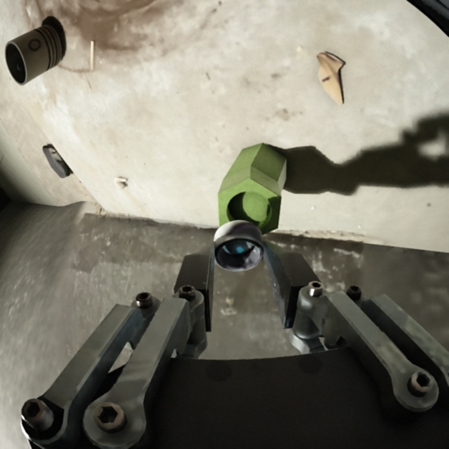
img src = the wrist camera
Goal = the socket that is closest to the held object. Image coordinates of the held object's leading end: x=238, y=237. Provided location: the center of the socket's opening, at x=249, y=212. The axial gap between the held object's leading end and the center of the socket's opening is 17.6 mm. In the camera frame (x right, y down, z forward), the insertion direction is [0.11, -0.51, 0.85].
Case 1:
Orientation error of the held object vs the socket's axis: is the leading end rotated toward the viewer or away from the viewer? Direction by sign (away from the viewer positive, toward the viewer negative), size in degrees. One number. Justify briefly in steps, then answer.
If it were straight, the held object would be seen about 34° from end-on
It's seen about 45° from end-on
Its tail end leans 45 - 34 = 11° away from the viewer, so its leading end points toward the viewer
Final answer: -11
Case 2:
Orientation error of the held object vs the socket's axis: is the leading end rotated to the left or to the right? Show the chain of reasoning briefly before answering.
Leading end at x=238, y=237
10 mm back along its center line: x=239, y=249
If it were straight, that would be at x=237, y=247
The difference has a component of 2.1 px to the right
At about 1.69 px/mm, that's 2.1 / 1.69 = 1.2 mm
Its tail end leans asin(1.2 / 10) = 7° that way, so its leading end points to the left
Final answer: left
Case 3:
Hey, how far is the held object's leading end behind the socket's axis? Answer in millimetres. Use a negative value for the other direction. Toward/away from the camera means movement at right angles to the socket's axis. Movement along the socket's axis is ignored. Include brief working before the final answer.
Leading end at x=238, y=237, socket at x=249, y=212
Gap along the axis ≈ 17.6 mm
Pushed straight in, it lands at x=239, y=223
Its miss has a component of 11.7 px away from the viewer
Scale that way ≈ 1.28 px/mm
Offset = 11.7 / 1.28 = 9.1 mm
Final answer: 9.1
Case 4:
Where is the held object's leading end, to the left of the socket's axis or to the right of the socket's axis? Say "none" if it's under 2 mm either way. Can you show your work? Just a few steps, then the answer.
Leading end at x=238, y=237, socket at x=249, y=212
Gap along the axis ≈ 17.6 mm
Pushed straight in, it lands at x=239, y=223
Its miss has a component of 8.6 px to the left
Scale that way ≈ 1.47 px/mm
Offset = 8.6 / 1.47 = 5.9 mm
Final answer: left
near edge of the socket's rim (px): x=250, y=191
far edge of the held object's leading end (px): x=236, y=253
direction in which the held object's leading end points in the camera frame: [-0.01, -0.67, 0.74]
